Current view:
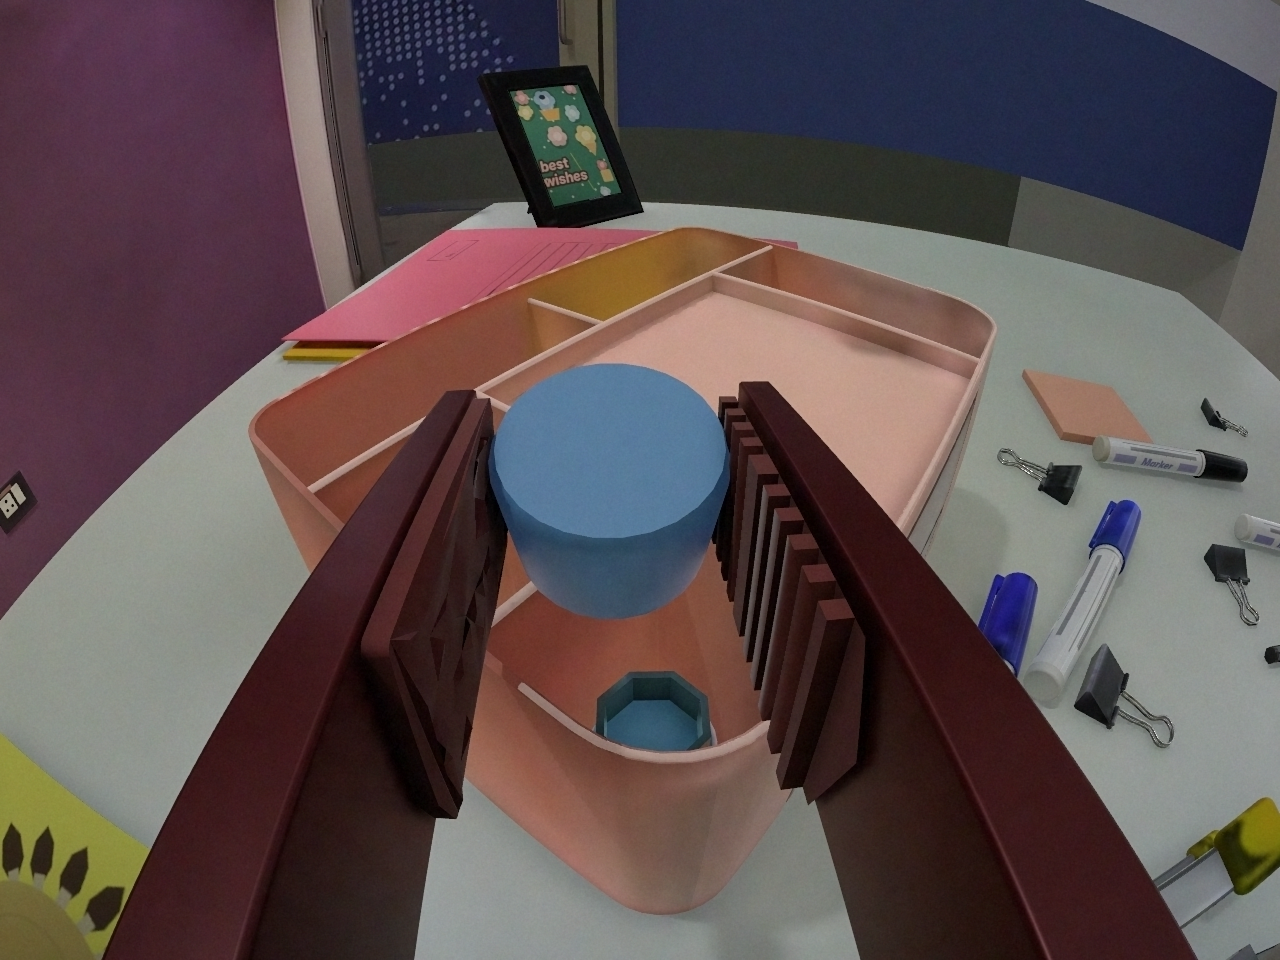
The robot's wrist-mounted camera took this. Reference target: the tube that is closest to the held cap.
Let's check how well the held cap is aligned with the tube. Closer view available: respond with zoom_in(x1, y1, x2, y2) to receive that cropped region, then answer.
zoom_in(260, 310, 840, 890)
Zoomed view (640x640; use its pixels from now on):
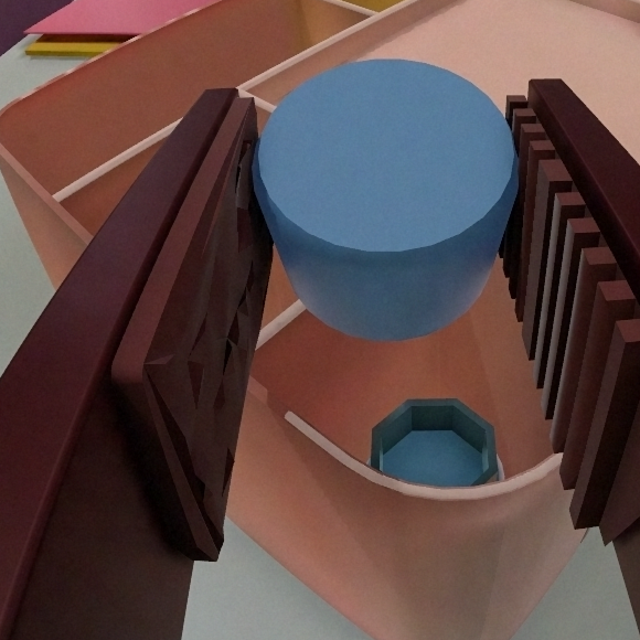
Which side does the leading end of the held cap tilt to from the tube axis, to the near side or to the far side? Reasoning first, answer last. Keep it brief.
If it were straight, the held cap would be seen about 46° from end-on
It's seen about 32° from end-on
Its top leans 46 - 32 = 14° to the near side, so its leading end points to the far side
=> Far side
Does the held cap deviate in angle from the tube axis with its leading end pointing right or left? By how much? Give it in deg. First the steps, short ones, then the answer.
Leading end at (388, 254)
20 mm back along its center line: (385, 149)
If it were straight, that would be at (382, 120)
The difference has a component of 4.6 px right
At about 9.54 px/mm, that's 4.6 / 9.54 = 0.5 mm
Its top leans asin(0.5 / 20) = 1° that way, so its leading end points left
=> Left, 1°
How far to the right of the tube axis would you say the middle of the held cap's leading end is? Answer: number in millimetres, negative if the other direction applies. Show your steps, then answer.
Leading end at (388, 254), tube at (433, 449)
Gap along the axis ≈ 33.9 mm
Pushed straight on, it lands at (396, 402)
Its miss has a component of 35.9 px left
Scale that way ≈ 6.31 px/mm
Offset = 35.9 / 6.31 = 5.7 mm
=> -5.7
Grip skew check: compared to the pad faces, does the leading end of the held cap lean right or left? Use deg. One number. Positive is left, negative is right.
0
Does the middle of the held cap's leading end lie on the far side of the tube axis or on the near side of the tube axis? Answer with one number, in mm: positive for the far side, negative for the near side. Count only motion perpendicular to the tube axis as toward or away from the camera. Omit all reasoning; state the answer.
+9.1
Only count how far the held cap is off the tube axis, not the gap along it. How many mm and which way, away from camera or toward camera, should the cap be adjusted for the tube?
9.1 mm toward the camera.
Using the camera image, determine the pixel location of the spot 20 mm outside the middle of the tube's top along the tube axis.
(435, 376)
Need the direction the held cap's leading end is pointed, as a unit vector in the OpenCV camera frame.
[-0.02, 0.62, 0.79]
